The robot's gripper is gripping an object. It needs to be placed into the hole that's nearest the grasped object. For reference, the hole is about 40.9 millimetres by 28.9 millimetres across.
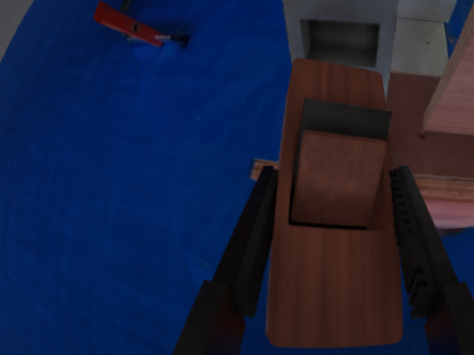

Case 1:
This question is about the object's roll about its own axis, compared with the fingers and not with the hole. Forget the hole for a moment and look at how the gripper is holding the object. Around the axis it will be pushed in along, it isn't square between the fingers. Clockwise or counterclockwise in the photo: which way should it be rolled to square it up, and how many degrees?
counterclockwise, 14 degrees
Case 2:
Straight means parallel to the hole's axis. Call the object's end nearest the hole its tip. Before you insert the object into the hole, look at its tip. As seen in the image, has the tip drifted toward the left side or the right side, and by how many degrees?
The left side, 9 degrees
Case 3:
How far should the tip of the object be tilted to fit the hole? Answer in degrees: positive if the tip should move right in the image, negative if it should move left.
+9°
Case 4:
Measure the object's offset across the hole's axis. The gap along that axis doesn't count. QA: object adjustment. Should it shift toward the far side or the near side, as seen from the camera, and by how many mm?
Near side, 3.0 mm
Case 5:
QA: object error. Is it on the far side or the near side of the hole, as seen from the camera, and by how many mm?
Far side, 3.0 mm
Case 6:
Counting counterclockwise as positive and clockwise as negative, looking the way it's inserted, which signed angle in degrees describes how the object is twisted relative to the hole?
-15°
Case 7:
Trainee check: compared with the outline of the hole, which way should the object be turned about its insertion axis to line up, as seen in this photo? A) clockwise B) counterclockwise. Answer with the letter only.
B
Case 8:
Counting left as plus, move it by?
0.9 mm
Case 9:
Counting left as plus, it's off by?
-0.9 mm
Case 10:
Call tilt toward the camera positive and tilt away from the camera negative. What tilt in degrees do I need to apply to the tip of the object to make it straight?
-3°
